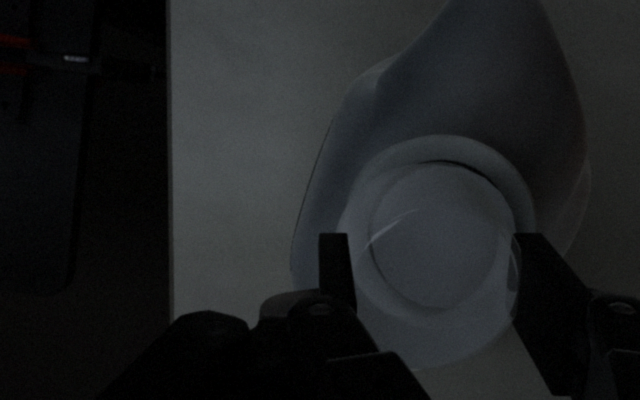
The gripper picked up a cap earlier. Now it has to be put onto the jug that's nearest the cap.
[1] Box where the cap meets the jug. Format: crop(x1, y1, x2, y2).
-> crop(250, 60, 590, 400)
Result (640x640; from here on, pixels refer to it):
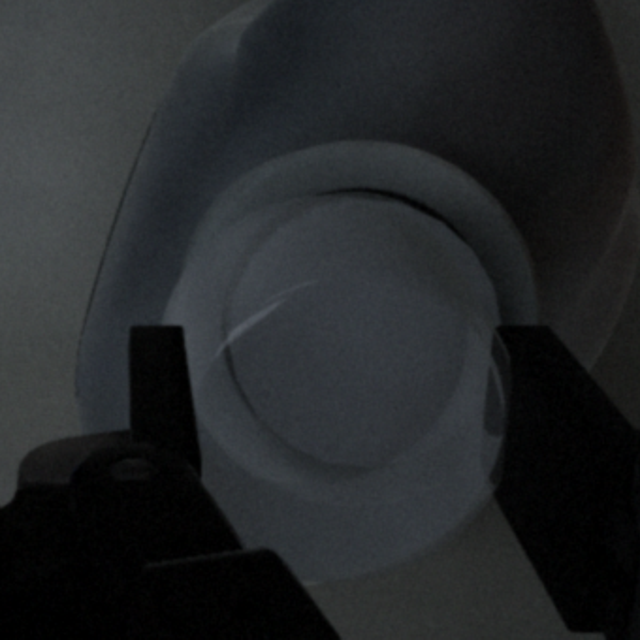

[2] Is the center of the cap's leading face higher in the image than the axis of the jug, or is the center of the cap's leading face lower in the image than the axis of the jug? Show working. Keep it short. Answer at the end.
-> Leading end at x=316, y=348, jug at x=364, y=334
Gap along the axis ≈ 7.9 mm
Pushed straight on, it lands at x=313, y=341
Its miss has a component of 7.8 px toward the bottom of the picture
Scale that way ≈ 6.7 px/mm
Offset = 7.8 / 6.7 = 1.2 mm
=> lower

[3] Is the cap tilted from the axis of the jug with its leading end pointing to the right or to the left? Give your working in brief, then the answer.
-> Leading end at x=316, y=348
20 mm back along its center line: x=339, y=411
If it were straight, that would be at x=323, y=369
The difference has a component of 16.6 px to the right
At about 7.89 px/mm, that's 16.6 / 7.89 = 2.1 mm
Its back end leans asin(2.1 / 20) = 6° that way, so its leading end points to the left
=> left

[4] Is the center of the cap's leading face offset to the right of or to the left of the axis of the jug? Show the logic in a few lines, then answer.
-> Leading end at x=316, y=348, jug at x=364, y=334
Gap along the axis ≈ 7.9 mm
Pushed straight on, it lands at x=313, y=341
Its miss has a component of 50.6 px to the left
Scale that way ≈ 6.81 px/mm
Offset = 50.6 / 6.81 = 7.4 mm
=> left

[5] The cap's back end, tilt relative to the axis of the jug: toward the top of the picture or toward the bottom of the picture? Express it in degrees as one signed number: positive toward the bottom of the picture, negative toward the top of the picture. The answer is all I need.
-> +16

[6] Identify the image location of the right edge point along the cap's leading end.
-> x=476, y=343

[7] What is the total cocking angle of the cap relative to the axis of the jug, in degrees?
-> 17 deg

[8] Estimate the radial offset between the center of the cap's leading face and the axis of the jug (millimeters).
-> 7.5 mm
